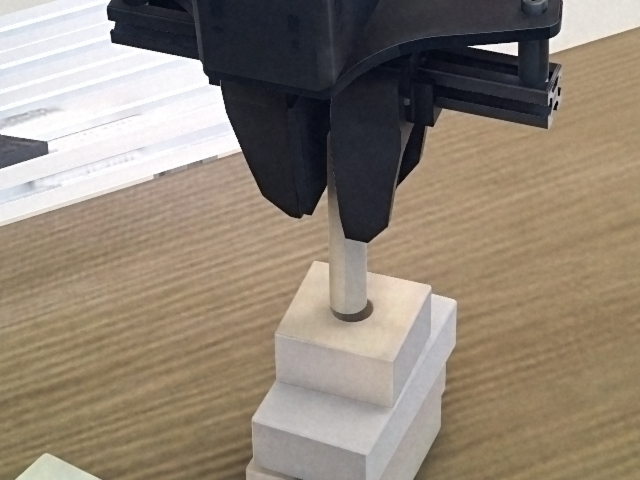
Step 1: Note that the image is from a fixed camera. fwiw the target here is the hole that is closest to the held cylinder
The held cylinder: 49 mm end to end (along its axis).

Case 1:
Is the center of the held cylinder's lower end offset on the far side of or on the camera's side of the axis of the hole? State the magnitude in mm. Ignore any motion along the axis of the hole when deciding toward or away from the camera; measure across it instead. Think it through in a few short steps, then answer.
Leading end at (348, 302), hole at (352, 307)
Gap along the axis ≈ 2.8 mm
Pushed straight in, it lands at (348, 311)
Its miss has a component of 3.7 px towards the camera
Scale that way ≈ 2.73 px/mm
Offset = 3.7 / 2.73 = 1.4 mm
Answer: Camera's side, 1.4 mm
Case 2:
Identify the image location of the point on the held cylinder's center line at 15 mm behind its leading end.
(347, 252)
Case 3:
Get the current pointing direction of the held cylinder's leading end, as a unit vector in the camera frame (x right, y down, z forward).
[0.02, 0.79, 0.62]
